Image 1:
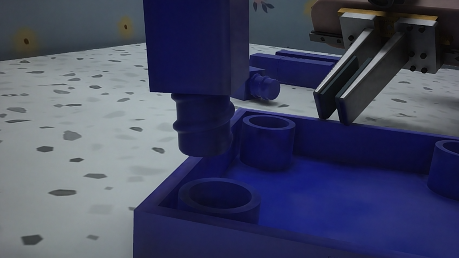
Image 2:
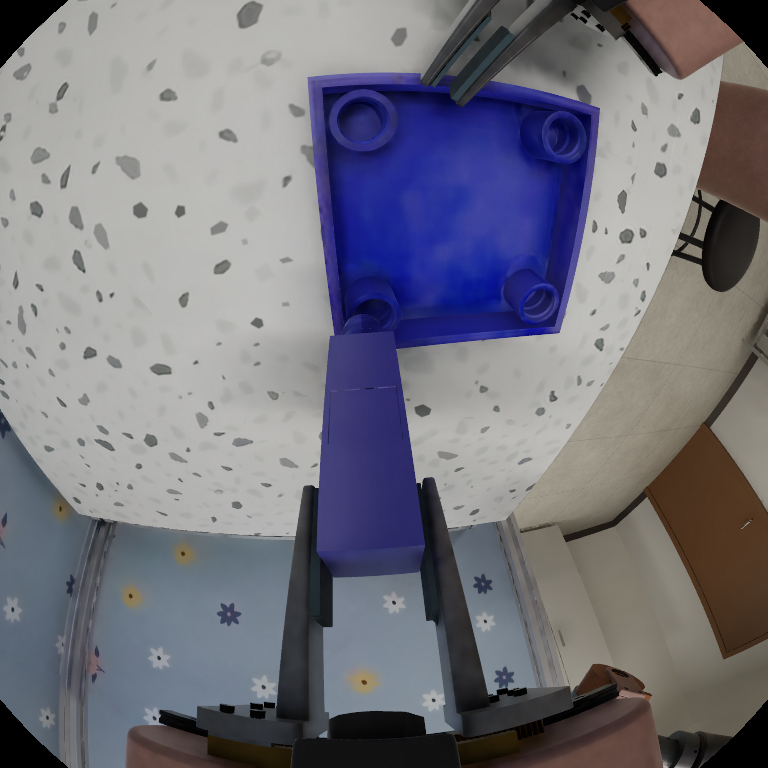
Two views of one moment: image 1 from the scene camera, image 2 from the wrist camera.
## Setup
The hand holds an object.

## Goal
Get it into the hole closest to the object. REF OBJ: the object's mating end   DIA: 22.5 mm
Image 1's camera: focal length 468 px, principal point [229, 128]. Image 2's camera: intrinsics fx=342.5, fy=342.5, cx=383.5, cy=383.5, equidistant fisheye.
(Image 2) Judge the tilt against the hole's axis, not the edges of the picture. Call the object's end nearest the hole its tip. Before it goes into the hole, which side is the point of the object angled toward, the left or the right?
It's angled toward the right.

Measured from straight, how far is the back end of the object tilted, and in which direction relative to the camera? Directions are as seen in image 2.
2°, away from the camera

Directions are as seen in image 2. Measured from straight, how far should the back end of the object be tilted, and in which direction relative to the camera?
2°, toward the camera

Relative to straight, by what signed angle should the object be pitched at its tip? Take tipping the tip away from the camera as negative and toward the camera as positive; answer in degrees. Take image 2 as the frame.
-2°

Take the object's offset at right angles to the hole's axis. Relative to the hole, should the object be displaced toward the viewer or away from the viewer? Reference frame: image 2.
Away from the viewer

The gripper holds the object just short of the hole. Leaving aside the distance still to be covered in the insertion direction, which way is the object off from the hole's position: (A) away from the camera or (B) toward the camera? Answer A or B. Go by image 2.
B

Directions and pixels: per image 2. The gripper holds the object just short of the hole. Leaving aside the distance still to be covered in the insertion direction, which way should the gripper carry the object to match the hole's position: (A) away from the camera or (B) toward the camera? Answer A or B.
A

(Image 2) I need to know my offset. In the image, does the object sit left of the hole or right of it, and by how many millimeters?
Left of it, 7.7 mm

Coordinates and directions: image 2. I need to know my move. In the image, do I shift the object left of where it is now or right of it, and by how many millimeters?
Right of it, 7.7 mm
